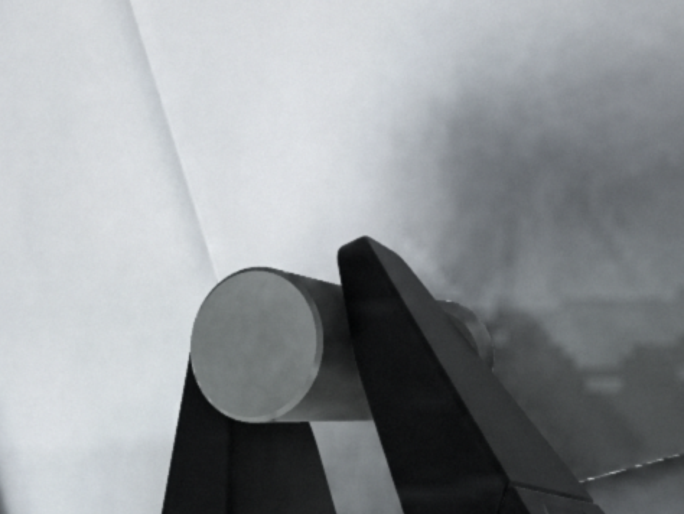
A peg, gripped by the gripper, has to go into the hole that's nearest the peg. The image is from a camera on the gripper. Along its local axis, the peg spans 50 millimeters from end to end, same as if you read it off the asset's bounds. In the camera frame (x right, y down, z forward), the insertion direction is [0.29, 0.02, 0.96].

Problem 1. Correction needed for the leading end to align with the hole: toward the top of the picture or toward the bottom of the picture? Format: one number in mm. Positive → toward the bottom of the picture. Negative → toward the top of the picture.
-0.6
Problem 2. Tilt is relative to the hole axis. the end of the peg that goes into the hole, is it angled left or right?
right
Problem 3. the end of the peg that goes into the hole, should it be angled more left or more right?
left
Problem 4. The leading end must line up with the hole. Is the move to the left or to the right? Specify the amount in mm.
0.1 mm right
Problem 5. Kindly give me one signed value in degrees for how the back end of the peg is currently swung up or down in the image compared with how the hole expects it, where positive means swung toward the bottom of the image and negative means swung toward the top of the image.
-8°
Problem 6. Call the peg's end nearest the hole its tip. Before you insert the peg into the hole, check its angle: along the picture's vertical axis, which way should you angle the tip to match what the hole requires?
Up
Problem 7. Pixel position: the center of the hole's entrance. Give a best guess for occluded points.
(439, 355)
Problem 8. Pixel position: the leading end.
(428, 364)
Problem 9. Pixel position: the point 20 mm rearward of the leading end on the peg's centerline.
(371, 357)
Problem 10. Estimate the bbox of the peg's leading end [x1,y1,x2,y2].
[378, 309, 481, 419]
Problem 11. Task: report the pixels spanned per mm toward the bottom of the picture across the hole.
6.5
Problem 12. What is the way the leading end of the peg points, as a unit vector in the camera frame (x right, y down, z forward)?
[0.44, 0.16, 0.88]
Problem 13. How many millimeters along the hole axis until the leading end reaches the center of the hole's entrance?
Can't tell exactly when looking along the axis: probably 0 to 15 mm. A look from the side would help.
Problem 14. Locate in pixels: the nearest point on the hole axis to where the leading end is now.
(429, 360)
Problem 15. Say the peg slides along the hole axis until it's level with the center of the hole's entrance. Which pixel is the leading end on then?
(438, 359)
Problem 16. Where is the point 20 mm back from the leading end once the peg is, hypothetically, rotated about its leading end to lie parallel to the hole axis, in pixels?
(396, 380)
